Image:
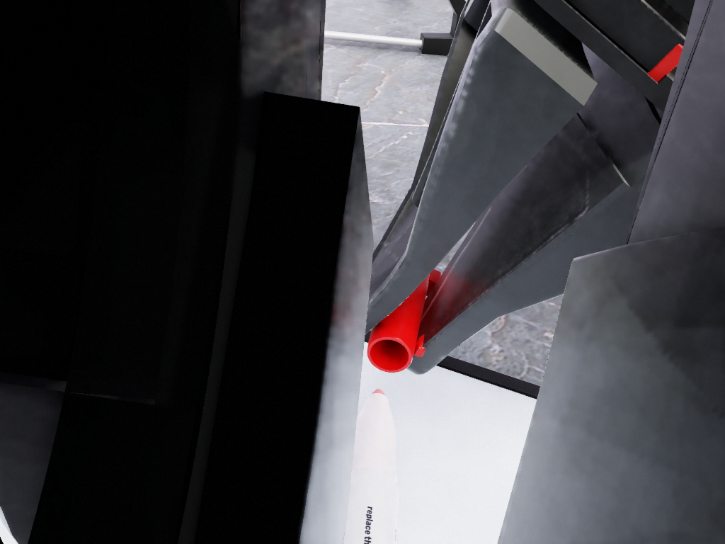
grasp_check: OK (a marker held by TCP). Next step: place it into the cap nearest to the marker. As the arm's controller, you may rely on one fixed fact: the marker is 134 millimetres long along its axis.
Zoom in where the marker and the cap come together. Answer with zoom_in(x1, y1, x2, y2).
zoom_in(290, 304, 530, 544)
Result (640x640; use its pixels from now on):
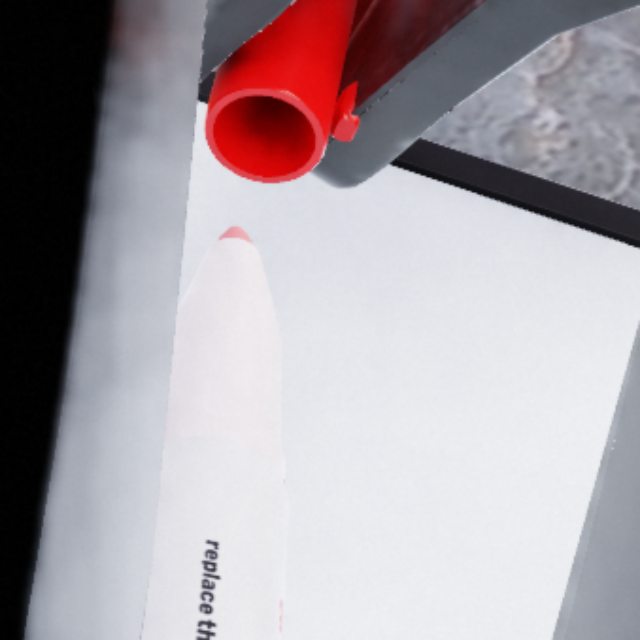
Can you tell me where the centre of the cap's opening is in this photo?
(264, 136)
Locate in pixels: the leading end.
(236, 233)
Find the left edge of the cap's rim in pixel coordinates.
(213, 124)
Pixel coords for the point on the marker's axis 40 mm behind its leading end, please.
(201, 578)
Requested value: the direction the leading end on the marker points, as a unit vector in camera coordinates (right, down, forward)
[0.07, -0.37, 0.93]
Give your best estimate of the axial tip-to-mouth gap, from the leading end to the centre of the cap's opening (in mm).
14.2 mm
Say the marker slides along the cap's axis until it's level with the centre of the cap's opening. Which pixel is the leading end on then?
(263, 120)
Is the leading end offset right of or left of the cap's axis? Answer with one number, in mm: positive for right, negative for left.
-0.4
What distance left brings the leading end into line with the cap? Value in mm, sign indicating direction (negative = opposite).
-0.4
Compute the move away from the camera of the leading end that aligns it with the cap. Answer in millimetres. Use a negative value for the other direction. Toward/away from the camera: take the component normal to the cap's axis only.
+1.7
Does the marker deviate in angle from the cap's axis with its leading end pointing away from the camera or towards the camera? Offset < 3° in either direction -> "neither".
Away
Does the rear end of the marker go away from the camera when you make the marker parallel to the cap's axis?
Yes
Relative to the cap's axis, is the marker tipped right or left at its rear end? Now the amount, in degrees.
Right, 3.9°
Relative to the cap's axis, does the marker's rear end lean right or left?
Right
